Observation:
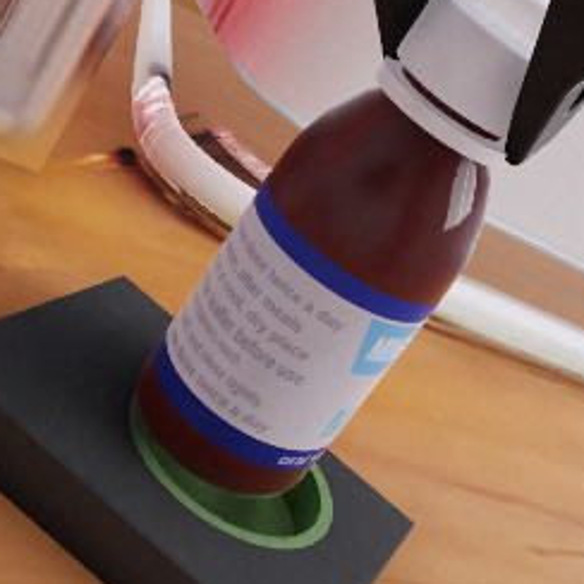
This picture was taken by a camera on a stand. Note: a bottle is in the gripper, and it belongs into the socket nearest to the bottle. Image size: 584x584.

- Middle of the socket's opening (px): (235, 458)
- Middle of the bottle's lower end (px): (215, 434)
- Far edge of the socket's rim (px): (263, 418)
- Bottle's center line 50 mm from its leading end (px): (330, 272)
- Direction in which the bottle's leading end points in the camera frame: [-0.56, 0.72, 0.41]
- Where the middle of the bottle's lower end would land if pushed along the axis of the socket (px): (212, 438)
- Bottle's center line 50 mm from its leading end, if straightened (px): (333, 272)
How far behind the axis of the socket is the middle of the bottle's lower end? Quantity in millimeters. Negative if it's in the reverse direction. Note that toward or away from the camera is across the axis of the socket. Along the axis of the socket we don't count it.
1.5
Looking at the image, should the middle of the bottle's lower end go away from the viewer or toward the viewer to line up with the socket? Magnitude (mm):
Toward, 1.5 mm
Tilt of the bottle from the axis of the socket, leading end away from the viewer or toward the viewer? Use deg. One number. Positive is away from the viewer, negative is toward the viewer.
1
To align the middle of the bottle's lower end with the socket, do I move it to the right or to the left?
Right
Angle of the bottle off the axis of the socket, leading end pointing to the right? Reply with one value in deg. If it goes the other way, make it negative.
1
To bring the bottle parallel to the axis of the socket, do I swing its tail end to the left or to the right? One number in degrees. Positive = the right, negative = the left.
1
